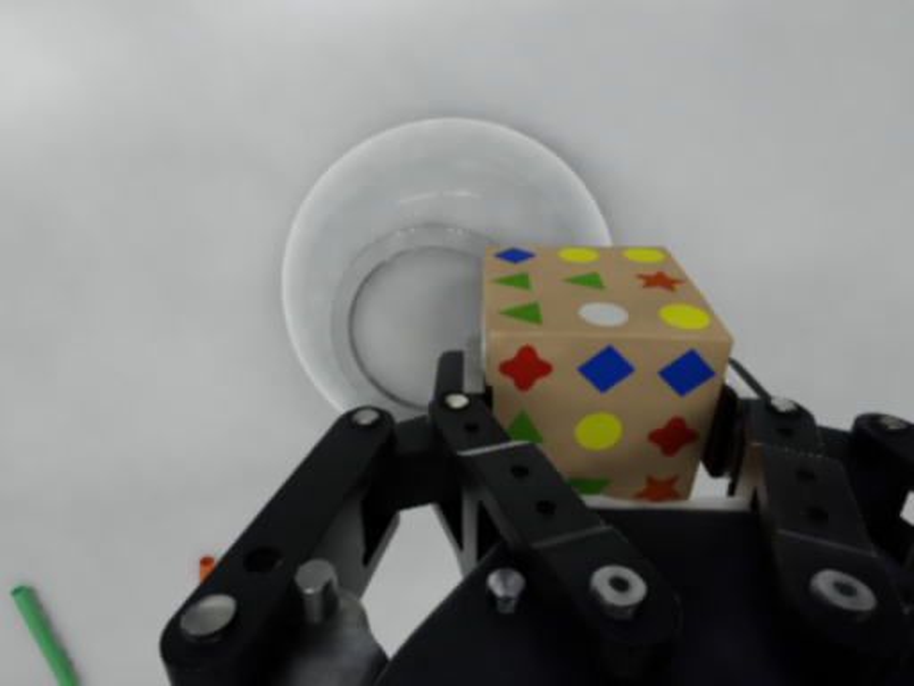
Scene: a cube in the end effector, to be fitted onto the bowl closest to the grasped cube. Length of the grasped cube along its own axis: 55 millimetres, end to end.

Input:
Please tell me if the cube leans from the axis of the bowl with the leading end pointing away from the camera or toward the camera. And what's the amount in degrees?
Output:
toward, 11.7 deg
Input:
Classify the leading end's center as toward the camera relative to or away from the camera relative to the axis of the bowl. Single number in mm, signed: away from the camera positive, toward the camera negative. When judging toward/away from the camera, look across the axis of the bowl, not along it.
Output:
-5
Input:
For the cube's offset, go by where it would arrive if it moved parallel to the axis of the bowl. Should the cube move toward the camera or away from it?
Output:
away
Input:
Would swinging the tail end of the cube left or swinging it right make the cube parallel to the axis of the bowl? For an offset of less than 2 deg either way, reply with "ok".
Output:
ok
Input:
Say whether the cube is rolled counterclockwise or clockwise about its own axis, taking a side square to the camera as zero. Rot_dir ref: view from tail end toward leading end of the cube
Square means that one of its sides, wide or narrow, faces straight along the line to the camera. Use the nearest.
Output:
clockwise
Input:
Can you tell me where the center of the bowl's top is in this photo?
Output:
(434, 333)
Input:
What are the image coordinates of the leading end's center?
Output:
(565, 324)
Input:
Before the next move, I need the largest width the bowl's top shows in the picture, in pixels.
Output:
213 px
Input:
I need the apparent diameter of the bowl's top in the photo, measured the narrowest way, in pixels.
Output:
200 px
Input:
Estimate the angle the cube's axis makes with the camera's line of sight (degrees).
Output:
29.4 deg
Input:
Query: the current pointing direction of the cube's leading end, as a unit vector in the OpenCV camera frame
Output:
[0.03, -0.50, 0.87]
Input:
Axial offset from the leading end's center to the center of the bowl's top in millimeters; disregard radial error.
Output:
10 mm
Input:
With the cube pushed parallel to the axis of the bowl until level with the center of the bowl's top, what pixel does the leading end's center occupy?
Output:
(562, 316)
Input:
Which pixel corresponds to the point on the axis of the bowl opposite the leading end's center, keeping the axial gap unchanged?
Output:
(431, 342)
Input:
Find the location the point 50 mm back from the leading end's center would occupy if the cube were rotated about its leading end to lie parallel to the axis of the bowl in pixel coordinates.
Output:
(590, 383)
